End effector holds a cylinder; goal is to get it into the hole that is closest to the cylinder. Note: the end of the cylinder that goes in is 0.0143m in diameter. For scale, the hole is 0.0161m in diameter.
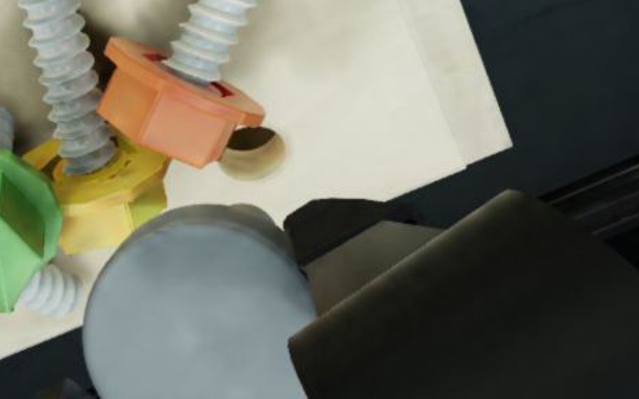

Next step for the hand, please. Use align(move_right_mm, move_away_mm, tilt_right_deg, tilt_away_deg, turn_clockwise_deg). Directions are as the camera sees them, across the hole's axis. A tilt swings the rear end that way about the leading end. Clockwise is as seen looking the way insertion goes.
align(4.9, 14.7, 7, 31, 0)
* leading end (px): (242, 240)
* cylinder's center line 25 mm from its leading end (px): (227, 278)
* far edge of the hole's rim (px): (256, 181)
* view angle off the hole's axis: 39.3°
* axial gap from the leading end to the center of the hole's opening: 42.1 mm
